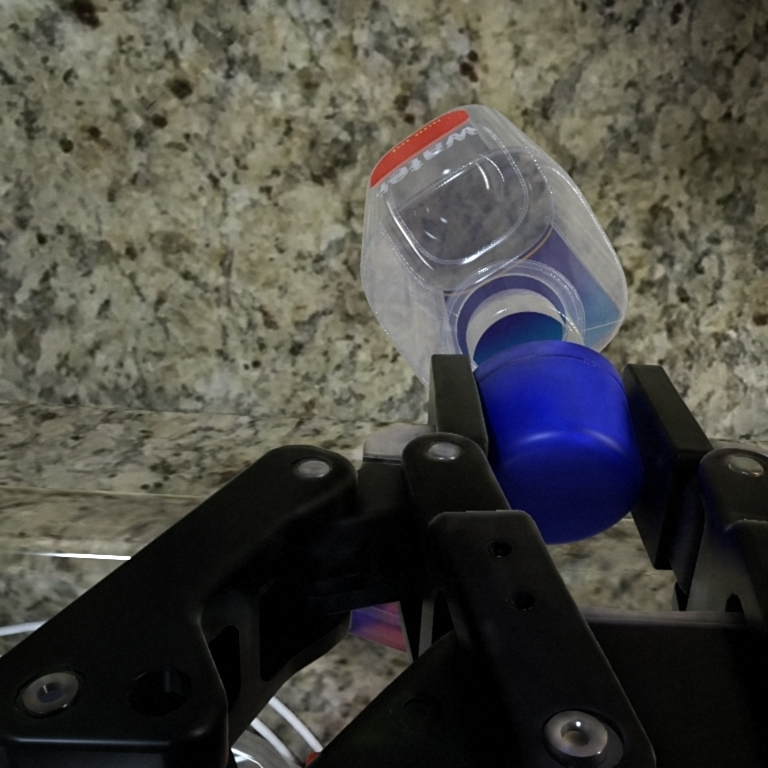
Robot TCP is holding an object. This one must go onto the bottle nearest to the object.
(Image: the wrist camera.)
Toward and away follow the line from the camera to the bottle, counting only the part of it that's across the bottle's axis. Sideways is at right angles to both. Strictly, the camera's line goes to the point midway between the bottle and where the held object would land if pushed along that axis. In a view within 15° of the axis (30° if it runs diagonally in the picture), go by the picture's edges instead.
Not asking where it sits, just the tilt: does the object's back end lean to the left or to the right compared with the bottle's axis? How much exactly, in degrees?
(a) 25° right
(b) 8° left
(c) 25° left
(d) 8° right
b
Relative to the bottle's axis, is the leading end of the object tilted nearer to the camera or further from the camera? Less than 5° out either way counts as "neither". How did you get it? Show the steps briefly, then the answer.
If it were straight, the object would be seen about 26° from end-on
It's seen about 44° from end-on
Its back end leans 44 - 26 = 18° further from the camera, so its leading end points nearer to the camera
So: nearer
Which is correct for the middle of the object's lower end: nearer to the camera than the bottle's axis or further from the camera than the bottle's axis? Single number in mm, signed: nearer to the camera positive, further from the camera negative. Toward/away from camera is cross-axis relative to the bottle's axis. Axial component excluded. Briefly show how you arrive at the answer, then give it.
Leading end at (540, 401), bottle at (524, 361)
Gap along the axis ≈ 19.8 mm
Pushed straight on, it lands at (525, 363)
Its miss has a component of 2.3 px further from the camera
Scale that way ≈ 4.43 px/mm
Offset = 2.3 / 4.43 = 0.5 mm
So: -0.5
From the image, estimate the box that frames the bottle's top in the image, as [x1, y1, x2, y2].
[463, 302, 586, 416]
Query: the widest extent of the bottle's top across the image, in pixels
123
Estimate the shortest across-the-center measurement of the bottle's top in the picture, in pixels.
111
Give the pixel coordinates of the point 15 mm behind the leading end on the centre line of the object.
(550, 461)
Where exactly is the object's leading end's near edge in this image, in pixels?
(513, 344)
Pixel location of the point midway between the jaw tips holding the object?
(536, 404)
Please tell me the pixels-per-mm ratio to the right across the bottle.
4.9
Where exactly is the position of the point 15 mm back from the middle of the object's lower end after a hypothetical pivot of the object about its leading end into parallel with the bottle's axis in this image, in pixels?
(554, 437)
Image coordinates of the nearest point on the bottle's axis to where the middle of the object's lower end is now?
(540, 399)
